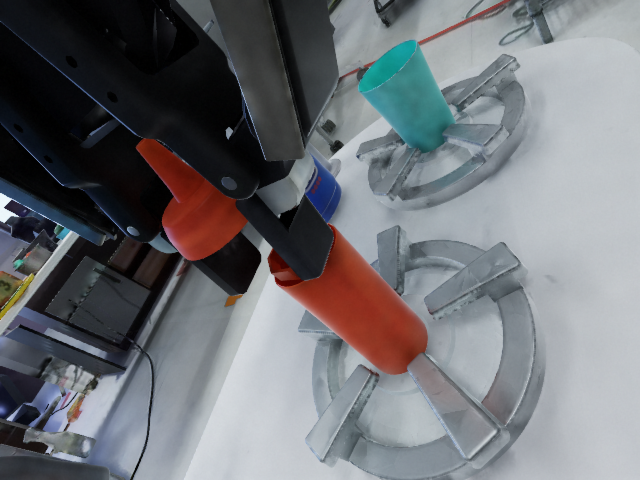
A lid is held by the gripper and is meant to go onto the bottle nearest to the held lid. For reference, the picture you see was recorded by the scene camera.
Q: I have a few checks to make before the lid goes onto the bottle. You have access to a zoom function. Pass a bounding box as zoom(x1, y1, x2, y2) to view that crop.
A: zoom(40, 110, 350, 420)
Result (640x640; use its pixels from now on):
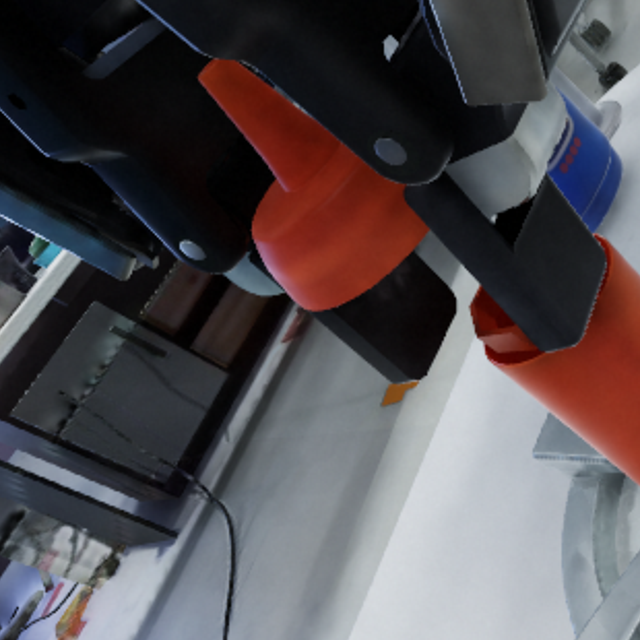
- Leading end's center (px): (378, 221)
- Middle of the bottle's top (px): (520, 276)
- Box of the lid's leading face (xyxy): [299, 139, 462, 313]
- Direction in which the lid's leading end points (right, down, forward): [0.58, 0.58, 0.57]
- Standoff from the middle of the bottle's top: 33 mm
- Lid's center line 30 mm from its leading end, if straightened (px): (207, 92)
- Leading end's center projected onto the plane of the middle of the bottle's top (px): (521, 329)
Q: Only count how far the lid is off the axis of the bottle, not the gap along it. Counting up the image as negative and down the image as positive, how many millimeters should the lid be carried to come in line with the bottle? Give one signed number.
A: -8 mm
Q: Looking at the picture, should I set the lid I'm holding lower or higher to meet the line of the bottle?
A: higher
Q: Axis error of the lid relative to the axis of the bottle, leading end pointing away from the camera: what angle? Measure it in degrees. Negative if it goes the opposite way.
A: 5
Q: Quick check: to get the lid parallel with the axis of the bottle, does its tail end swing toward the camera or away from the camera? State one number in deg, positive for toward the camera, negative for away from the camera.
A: -5
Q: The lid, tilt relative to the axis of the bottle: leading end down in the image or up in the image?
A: Down
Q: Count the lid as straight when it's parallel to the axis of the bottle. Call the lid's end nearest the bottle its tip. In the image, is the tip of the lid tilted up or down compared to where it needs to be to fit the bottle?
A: down
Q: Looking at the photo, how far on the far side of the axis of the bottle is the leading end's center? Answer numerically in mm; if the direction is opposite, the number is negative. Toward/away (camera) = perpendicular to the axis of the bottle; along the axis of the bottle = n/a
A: -13
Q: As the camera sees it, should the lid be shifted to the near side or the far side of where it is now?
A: the far side
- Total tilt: 6°
